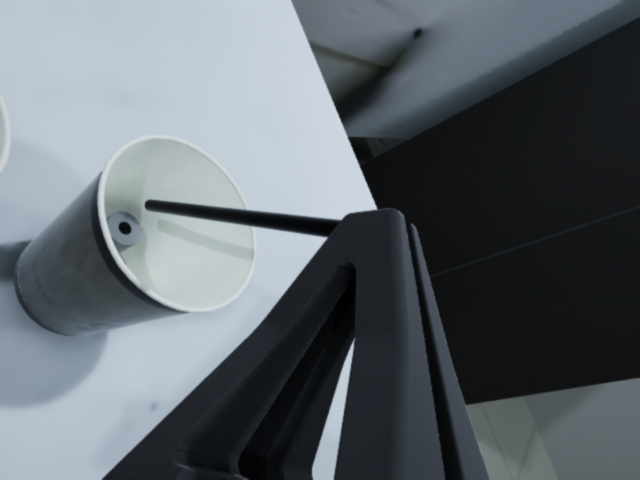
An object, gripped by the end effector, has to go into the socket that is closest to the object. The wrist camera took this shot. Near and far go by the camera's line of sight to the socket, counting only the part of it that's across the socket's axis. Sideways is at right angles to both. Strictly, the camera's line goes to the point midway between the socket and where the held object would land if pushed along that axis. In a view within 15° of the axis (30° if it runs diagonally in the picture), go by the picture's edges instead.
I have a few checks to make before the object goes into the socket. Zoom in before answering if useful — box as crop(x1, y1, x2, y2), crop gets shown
crop(40, 140, 200, 300)
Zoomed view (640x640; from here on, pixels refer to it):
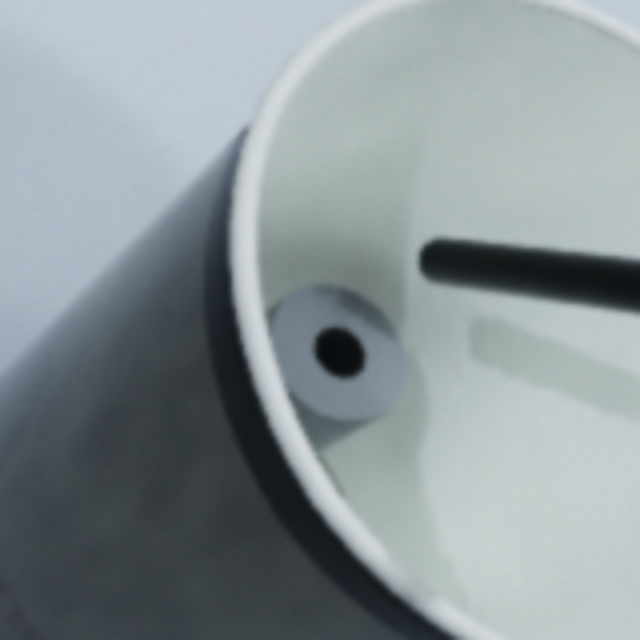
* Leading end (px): (441, 261)
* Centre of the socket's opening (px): (340, 352)
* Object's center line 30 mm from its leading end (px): (588, 280)
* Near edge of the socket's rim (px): (320, 366)
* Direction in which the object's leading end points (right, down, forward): [-0.69, -0.11, 0.71]
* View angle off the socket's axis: 37.3°
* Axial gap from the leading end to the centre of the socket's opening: 29 mm
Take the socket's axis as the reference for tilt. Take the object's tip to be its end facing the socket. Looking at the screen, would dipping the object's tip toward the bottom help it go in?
Yes
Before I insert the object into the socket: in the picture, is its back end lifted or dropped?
Dropped
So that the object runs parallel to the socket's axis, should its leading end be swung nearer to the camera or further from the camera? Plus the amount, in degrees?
Nearer, 22.4°
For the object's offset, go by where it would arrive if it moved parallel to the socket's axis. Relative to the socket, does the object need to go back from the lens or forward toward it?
Back from the lens, 6 mm.
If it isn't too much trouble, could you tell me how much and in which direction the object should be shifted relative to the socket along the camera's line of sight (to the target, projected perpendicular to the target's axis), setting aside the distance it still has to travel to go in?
6 mm away from the camera
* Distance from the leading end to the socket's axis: 6 mm
